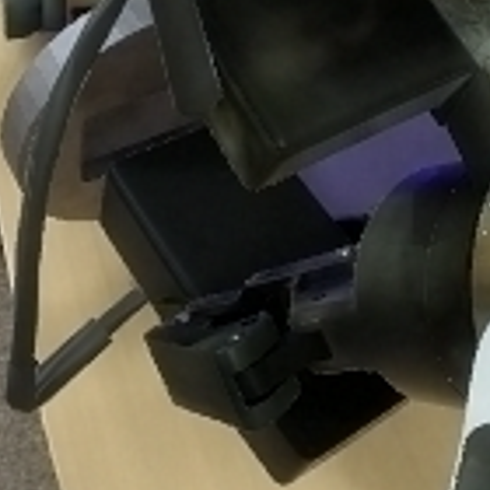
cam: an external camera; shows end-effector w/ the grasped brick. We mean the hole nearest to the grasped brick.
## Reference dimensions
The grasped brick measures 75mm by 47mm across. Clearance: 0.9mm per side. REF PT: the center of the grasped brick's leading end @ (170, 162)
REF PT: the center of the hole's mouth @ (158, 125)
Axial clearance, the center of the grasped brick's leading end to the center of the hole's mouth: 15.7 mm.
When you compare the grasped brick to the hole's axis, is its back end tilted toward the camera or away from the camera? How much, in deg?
Away, 2.9°
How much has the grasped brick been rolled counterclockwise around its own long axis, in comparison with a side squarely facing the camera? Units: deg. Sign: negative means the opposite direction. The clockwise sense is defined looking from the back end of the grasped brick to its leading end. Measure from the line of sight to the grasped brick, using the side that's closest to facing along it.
-27.1
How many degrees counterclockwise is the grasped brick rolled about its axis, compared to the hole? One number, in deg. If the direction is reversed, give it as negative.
-2.6
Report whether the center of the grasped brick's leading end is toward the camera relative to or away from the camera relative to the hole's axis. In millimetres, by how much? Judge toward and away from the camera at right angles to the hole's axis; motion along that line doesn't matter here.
Unclear from this view: somewhere between 4 mm toward and 10 mm away. I'd look again from closer, or from another side.
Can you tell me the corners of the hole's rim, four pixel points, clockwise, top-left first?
(82, 118), (238, 64), (222, 131), (80, 185)
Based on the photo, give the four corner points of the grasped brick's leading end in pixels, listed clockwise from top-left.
(104, 161), (245, 106), (225, 163), (96, 217)
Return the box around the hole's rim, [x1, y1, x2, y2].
[80, 64, 238, 185]
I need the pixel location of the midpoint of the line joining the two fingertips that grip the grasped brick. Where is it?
(240, 278)
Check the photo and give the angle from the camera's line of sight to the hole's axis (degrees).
59.0°
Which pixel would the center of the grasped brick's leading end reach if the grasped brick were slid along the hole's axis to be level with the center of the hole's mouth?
(153, 137)
